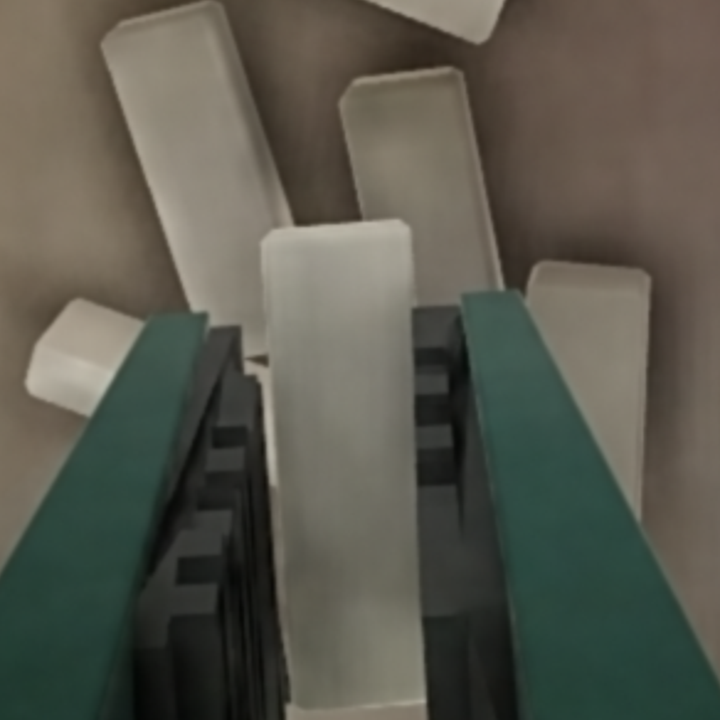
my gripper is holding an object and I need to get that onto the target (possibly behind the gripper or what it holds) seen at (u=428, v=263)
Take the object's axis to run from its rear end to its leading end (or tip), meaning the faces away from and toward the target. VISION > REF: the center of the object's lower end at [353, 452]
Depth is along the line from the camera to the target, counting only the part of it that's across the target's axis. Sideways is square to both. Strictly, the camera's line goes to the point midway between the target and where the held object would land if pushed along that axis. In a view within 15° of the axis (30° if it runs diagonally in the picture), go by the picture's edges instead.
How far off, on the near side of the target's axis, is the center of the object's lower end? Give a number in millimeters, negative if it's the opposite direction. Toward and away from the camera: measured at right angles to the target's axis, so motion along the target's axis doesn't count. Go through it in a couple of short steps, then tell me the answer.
Leading end at [353, 452], target at [428, 263]
Gap along the axis ≈ 34.2 mm
Pushed straight on, it lands at [437, 254]
Its miss has a component of 12.1 px to the near side
Scale that way ≈ 10.36 px/mm
Offset = 12.1 / 10.36 = 1.2 mm
=> 1.2
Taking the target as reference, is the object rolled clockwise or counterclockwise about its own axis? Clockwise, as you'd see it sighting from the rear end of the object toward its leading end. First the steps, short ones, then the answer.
Across its leading end, its midline runs from [280, 458] to [426, 446]
Matched to the target, that would run from [281, 464] to [426, 440]
So it's rolled about 5° clockwise
=> clockwise
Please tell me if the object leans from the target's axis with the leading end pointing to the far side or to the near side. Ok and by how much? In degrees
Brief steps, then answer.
If it were straight, the object would be seen about 32° from end-on
It's seen about 9° from end-on
Its rear end leans 32 - 9 = 23° to the near side, so its leading end points to the far side
=> far side, 23°
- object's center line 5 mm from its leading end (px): [351, 463]
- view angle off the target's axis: 27°
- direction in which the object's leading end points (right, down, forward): [-0.01, 0.12, 0.99]
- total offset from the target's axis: 1.3 mm
